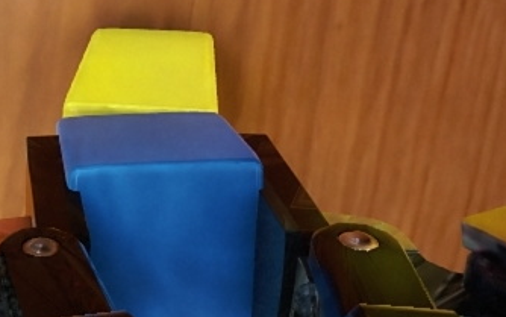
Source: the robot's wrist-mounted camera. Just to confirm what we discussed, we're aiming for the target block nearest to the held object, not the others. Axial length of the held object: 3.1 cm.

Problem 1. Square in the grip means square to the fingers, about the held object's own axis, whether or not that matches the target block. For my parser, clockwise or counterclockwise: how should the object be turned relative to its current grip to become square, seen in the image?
clockwise
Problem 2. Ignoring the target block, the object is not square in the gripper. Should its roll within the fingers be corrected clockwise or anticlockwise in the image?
Clockwise
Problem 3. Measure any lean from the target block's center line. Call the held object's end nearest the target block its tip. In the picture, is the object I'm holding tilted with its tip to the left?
Yes
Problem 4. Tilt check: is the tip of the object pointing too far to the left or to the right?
left
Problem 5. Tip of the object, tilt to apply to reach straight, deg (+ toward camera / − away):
5°
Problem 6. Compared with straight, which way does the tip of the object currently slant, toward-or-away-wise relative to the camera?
Away from the camera
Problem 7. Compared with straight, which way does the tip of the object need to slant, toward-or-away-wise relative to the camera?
Toward the camera
